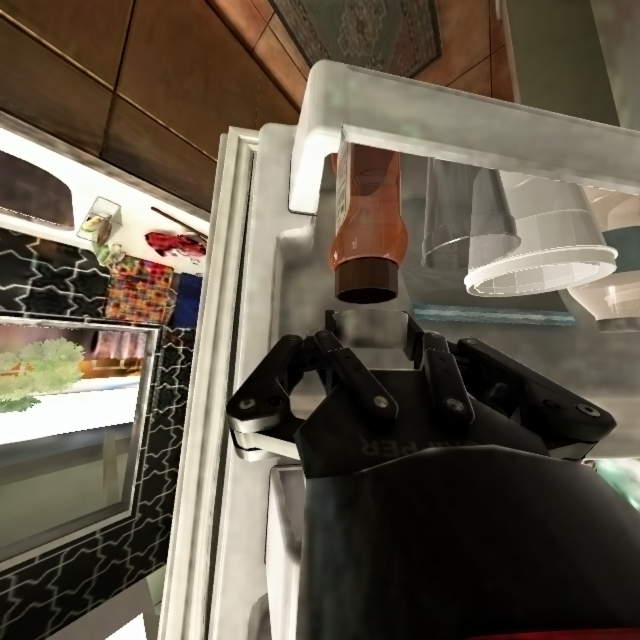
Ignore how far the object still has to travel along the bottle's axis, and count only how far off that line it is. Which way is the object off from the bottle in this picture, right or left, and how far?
Right, 2 mm
